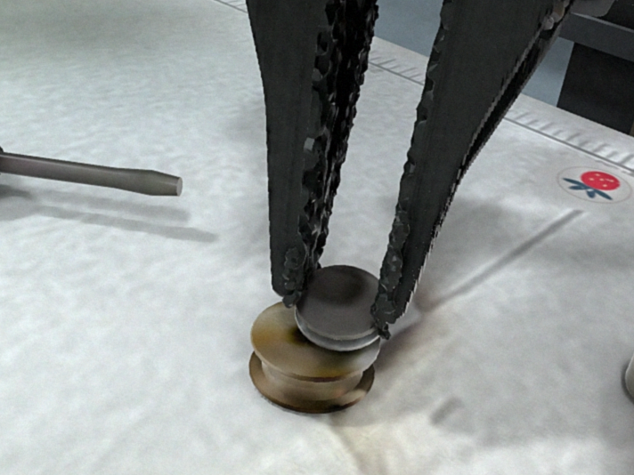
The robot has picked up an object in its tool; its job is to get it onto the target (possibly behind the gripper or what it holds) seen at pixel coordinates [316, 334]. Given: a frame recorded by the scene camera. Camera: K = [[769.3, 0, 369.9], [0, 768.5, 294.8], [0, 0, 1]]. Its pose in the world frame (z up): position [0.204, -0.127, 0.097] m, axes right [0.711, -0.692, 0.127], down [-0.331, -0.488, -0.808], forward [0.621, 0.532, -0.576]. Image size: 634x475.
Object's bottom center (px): (341, 313)
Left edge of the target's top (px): (250, 327)
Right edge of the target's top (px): (380, 342)
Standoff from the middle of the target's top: 3.6 mm
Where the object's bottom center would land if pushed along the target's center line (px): (339, 329)
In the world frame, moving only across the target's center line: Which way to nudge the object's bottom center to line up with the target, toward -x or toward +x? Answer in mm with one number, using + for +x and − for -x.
-4.7
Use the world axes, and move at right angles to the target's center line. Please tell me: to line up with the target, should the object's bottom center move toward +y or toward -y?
+y
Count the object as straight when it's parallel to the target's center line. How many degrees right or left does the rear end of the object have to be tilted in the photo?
2° right.
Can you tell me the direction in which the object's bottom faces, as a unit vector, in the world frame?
[0.20, 0.14, -0.97]
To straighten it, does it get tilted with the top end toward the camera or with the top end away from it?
Top away
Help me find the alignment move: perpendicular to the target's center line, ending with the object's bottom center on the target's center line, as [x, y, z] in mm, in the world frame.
[-4.7, 1.2, 0.0]
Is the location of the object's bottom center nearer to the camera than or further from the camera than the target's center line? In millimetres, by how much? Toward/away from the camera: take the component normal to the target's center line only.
2.5 mm further
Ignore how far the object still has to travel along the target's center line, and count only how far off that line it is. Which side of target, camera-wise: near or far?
Far.
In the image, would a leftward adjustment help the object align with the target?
Yes
